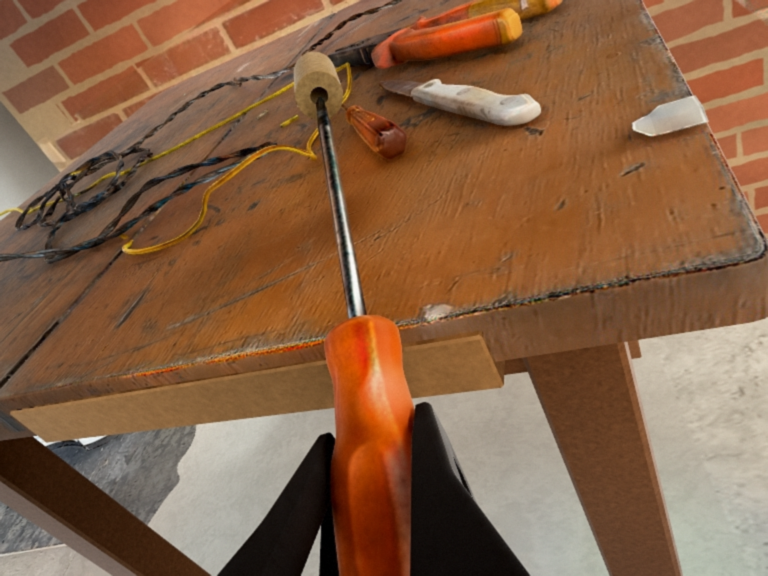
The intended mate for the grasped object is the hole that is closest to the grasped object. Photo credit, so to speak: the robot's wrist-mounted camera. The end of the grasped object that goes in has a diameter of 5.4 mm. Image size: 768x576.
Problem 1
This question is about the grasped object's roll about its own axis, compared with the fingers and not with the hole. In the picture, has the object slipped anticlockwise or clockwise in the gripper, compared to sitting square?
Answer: clockwise
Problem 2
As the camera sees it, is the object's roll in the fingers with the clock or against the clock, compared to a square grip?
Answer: with the clock
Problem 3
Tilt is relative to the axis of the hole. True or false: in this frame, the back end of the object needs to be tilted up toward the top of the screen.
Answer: True
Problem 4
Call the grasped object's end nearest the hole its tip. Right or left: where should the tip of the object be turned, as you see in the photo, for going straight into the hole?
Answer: right
